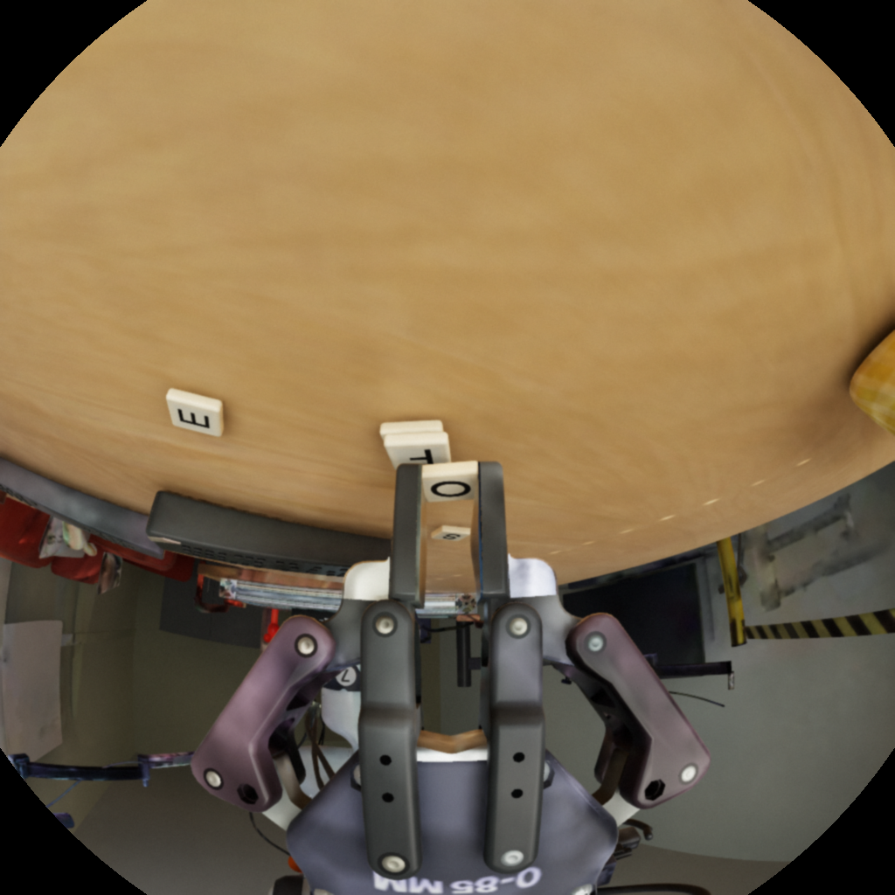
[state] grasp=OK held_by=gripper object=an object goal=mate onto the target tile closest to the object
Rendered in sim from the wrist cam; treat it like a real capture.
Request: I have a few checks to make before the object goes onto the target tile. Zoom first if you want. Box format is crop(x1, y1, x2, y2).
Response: crop(320, 390, 560, 630)
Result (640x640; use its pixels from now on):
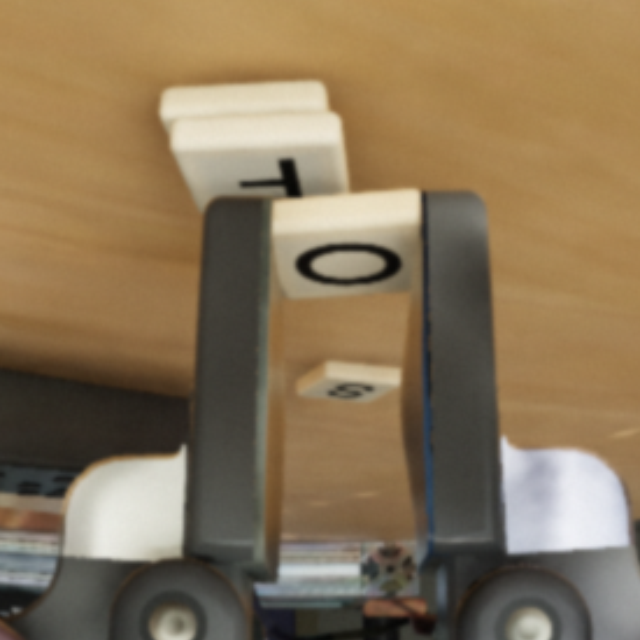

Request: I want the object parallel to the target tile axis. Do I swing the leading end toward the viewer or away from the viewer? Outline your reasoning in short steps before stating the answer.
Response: If it were straight, the object would be seen about 67° from end-on
It's seen about 63° from end-on
Its back end leans 67 - 63 = 4° toward the viewer, so its leading end points away from the viewer
Answer: Toward

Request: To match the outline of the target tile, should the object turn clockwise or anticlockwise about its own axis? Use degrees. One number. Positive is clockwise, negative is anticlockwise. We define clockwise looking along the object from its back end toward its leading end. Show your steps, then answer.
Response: Across its leading end, its midline runs from x=265, y=237 to x=431, y=225
Matched to the target tile, that would run from x=264, y=233 to x=431, y=229
So it's rolled about 6° anticlockwise
Answer: +6

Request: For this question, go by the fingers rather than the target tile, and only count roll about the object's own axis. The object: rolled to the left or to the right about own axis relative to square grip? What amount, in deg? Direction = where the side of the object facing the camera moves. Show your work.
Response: Across its leading end, its midline runs from x=265, y=237 to x=431, y=225
Square in the fingers, that would run from x=263, y=231 to x=431, y=231
So it's rolled about 10° to the left
Answer: 10 degrees left

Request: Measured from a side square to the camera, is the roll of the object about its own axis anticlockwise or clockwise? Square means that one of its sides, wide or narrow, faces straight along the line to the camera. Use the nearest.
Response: Anticlockwise
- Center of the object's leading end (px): x=347, y=231
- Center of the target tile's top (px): x=264, y=182
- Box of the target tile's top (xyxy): [165, 140, 350, 219]
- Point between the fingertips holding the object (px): x=347, y=235
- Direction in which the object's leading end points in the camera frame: [0.00, -0.85, 0.52]
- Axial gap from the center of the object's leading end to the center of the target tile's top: 6.1 mm
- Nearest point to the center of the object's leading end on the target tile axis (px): x=262, y=232
